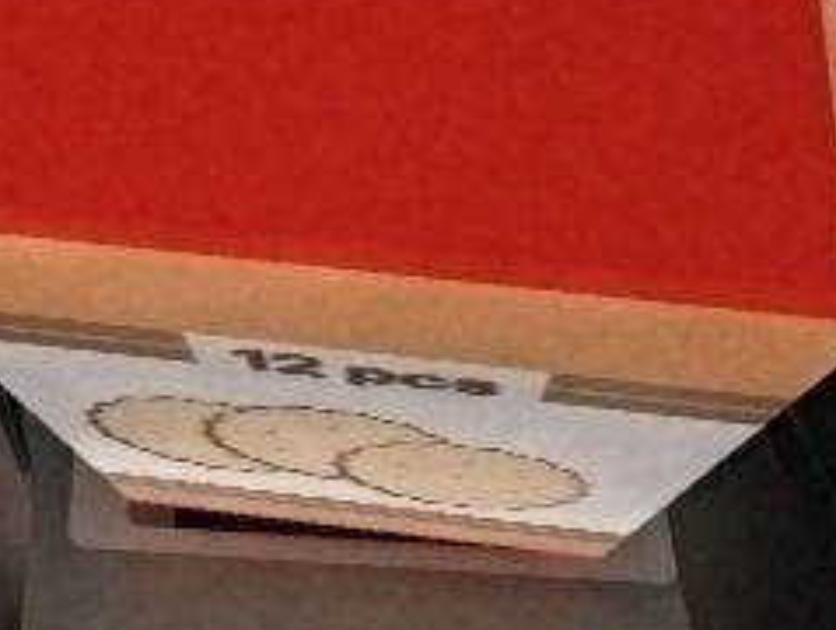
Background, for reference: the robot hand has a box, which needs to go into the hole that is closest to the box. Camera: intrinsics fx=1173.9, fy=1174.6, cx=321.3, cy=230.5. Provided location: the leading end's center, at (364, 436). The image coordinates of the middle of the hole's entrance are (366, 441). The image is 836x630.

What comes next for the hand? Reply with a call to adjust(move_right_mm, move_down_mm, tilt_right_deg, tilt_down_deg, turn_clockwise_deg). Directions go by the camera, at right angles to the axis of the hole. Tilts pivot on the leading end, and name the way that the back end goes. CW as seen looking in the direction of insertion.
adjust(0.1, 0.4, 0, 0, -4)
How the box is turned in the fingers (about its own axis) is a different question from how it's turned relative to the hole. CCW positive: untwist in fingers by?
+9°
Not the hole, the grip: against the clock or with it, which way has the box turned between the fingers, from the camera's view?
with
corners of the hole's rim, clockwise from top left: (140, 338), (608, 361), (614, 555), (115, 525)
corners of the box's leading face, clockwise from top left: (149, 322), (609, 373), (602, 561), (114, 500)
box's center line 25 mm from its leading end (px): (359, 366)
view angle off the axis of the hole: 13°
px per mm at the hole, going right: 9.8
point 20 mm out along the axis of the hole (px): (361, 387)
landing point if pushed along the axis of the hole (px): (364, 437)
